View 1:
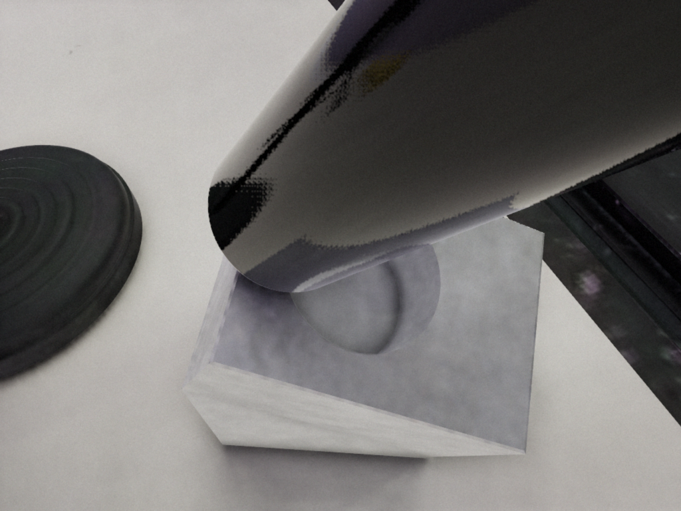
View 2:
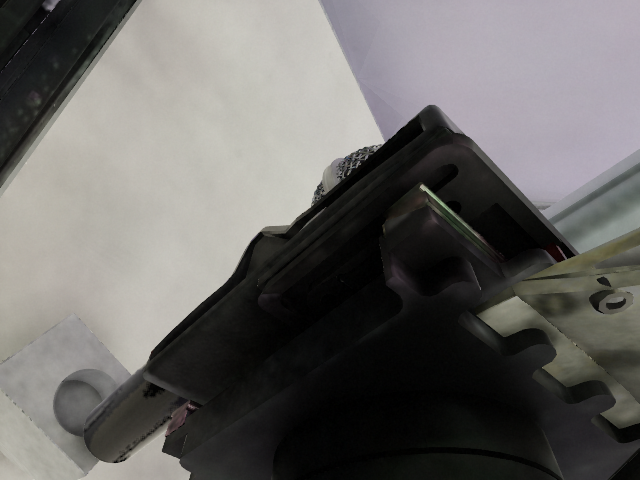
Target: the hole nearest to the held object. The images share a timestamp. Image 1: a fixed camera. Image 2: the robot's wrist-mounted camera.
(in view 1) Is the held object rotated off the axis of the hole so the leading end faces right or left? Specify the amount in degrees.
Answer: 5° left

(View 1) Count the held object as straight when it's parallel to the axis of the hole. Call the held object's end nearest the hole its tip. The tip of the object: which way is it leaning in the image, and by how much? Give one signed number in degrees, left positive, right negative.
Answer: 5°

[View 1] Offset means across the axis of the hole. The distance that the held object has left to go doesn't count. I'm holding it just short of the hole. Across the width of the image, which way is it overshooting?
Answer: To the left.

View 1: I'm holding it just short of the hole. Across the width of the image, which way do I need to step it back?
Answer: To the right.

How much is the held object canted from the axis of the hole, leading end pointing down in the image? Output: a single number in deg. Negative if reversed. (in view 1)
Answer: -6

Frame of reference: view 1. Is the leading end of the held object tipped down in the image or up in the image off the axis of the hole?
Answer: Up

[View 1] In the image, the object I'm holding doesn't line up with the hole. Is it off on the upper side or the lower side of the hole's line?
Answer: upper

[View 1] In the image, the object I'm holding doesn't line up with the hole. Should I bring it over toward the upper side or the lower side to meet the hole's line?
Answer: lower
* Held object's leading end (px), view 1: (285, 213)
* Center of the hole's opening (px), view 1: (365, 269)
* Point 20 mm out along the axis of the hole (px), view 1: (403, 241)
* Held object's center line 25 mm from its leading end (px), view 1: (333, 178)
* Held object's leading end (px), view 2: (113, 432)
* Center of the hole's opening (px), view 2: (89, 401)
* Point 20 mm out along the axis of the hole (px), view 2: (105, 391)
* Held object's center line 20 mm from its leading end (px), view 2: (129, 418)
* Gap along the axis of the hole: 0.5 cm
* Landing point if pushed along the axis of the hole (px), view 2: (109, 434)
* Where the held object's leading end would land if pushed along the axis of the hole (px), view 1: (280, 221)

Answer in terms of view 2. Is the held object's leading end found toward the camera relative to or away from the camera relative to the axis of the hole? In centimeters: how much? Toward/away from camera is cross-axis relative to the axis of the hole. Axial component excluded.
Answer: 0.3 cm away

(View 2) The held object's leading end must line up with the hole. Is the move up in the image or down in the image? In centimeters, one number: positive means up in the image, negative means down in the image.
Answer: 2.3

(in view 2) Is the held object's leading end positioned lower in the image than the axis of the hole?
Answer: Yes
